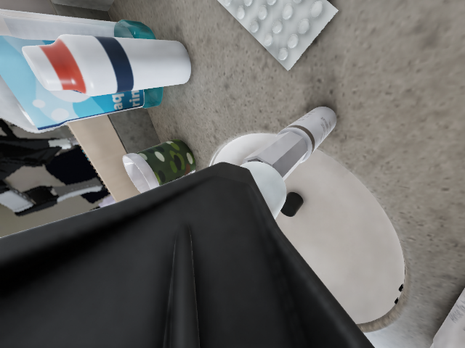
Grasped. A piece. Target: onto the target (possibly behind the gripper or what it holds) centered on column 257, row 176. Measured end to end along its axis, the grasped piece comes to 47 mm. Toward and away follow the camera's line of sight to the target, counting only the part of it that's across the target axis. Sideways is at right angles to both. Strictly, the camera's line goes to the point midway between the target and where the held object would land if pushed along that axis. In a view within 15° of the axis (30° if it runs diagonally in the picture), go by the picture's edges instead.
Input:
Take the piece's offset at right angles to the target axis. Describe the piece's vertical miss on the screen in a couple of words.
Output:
Too far down
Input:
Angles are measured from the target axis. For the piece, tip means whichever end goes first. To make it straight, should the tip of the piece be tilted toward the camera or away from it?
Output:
The tip should be tilted 12° toward the camera.
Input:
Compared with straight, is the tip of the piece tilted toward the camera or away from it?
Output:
The tip is tilted 12° away from the camera.
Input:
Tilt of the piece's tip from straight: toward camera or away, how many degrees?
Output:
Away, 12°
